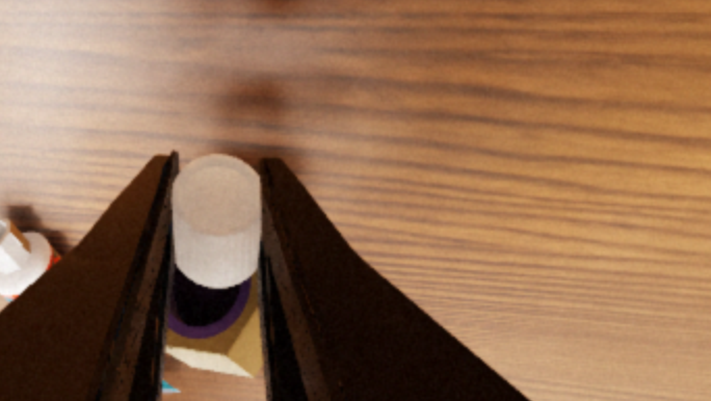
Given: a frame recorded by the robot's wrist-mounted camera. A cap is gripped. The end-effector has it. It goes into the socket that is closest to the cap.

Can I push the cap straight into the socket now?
No. Tilt the cap's rear end 15.7° left and 5.4° down in the image, pivoting on its leading end. Shift the cap 9.2 mm left and 0.7 mm down in the image. Then push it straight in.
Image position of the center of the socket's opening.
(200, 280)
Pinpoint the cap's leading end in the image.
(216, 240)
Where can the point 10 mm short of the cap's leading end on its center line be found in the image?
(217, 214)
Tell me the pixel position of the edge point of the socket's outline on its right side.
(240, 276)
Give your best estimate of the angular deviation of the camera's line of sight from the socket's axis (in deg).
22.6
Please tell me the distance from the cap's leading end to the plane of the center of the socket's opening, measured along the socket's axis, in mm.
20.1
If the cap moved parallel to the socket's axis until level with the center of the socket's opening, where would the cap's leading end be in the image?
(239, 273)
